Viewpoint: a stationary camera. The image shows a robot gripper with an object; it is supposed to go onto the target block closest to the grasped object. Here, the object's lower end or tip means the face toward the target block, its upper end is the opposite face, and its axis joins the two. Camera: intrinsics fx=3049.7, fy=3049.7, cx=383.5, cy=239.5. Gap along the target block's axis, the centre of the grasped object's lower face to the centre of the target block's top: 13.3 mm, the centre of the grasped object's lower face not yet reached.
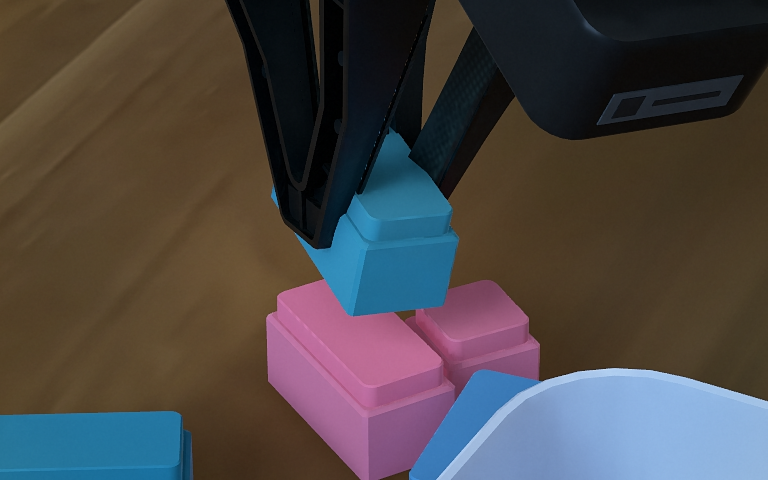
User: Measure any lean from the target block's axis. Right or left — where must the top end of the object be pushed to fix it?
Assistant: It must be pushed to the left.
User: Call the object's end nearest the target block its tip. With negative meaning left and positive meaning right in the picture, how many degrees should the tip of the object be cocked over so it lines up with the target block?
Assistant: 10°
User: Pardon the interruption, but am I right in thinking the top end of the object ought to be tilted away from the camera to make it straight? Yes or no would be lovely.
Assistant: Yes
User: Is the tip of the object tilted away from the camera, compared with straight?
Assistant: Yes
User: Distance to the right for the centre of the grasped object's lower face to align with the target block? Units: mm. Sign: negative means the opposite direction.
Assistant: 0.4
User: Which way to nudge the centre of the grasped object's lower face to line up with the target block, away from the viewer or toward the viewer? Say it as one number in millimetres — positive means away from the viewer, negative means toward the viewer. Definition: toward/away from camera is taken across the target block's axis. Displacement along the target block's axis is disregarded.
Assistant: -6.6
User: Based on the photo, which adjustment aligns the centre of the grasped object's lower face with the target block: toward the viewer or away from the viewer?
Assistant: toward
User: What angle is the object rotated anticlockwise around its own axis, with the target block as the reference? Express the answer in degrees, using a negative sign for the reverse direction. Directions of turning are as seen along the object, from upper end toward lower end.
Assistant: -6
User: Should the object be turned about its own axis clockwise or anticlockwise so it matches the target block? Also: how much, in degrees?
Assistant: anticlockwise, 6°
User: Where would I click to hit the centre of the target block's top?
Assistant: (359, 327)
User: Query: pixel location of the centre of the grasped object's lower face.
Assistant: (356, 250)
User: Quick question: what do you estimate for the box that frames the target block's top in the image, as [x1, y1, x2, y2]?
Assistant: [271, 269, 449, 389]
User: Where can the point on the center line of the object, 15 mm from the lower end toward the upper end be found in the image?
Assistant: (369, 185)
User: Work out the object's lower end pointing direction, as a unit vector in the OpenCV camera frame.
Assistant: [-0.17, 0.81, 0.55]
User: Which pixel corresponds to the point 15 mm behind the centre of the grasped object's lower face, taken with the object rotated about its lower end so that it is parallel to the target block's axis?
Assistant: (355, 182)
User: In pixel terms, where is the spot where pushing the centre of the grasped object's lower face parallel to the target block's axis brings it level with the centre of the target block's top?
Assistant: (356, 308)
